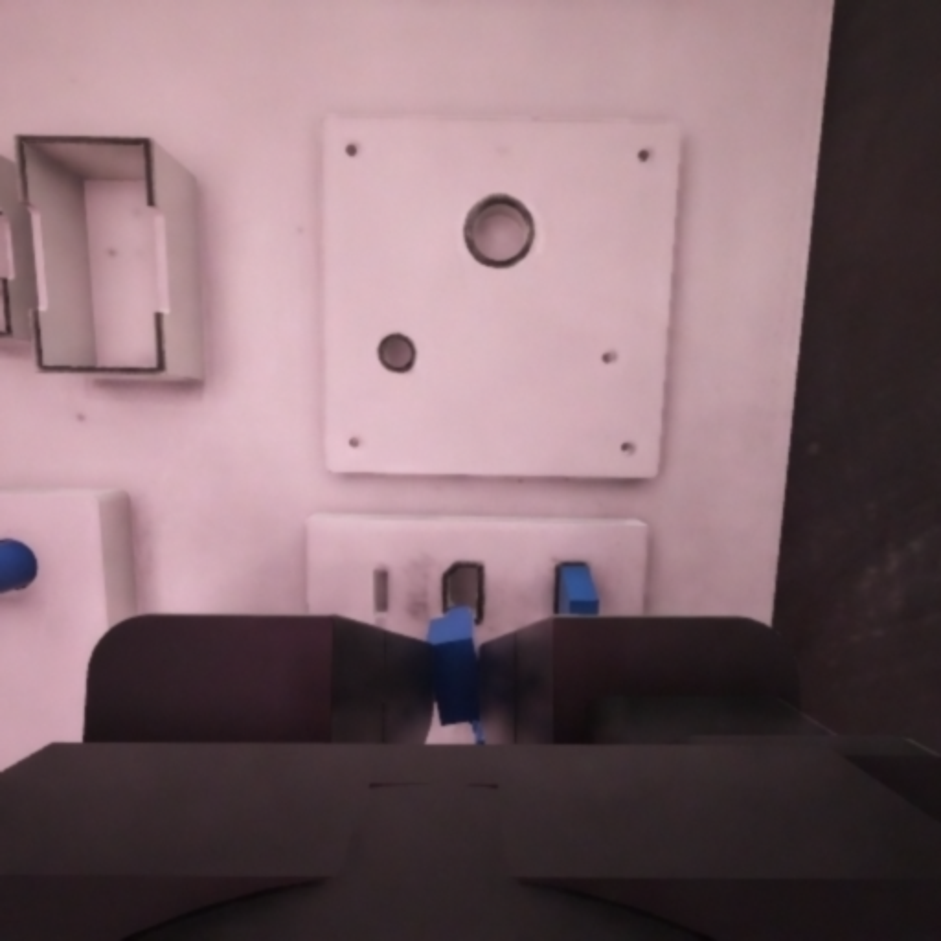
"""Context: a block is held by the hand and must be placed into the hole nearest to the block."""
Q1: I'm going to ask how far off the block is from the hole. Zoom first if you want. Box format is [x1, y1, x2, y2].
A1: [360, 530, 560, 730]
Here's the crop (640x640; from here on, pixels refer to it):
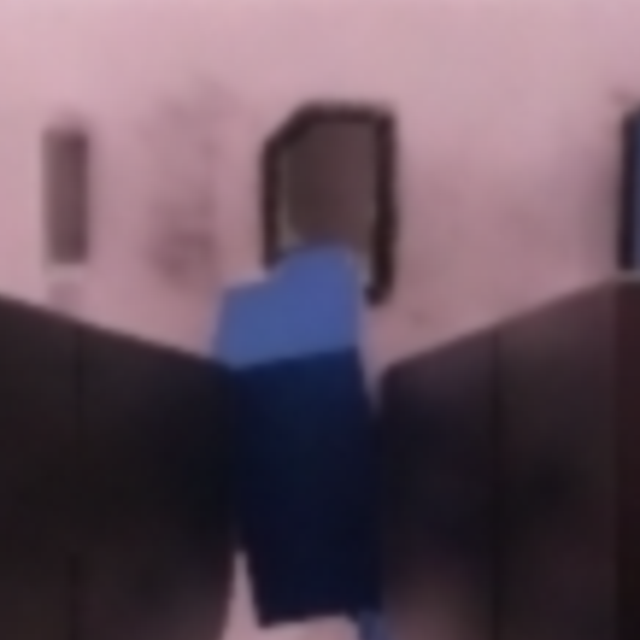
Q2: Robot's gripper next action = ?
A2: Turn the block 10.5 deg clockwise, as seen from its rear end. Move the block 0.5 mm to the right and 3.8 mm nearer to the camera. Then slide it straight in.
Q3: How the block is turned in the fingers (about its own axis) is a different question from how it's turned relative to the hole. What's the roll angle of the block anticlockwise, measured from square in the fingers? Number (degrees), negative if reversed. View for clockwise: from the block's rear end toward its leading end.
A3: 10.6
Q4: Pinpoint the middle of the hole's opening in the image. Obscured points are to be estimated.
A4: [329, 204]
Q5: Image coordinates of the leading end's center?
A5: [317, 335]
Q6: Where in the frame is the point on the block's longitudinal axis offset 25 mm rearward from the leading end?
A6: [308, 487]
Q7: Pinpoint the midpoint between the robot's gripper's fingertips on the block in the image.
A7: [328, 424]
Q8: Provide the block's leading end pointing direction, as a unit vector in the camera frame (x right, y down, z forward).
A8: [0.00, -0.10, 1.00]
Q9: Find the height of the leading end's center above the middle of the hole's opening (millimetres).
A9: 22.1 mm
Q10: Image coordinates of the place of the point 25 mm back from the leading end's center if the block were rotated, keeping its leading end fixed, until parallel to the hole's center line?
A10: [308, 493]
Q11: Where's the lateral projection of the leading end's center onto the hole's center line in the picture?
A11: [324, 297]
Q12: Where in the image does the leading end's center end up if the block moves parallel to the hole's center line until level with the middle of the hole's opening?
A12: [322, 238]
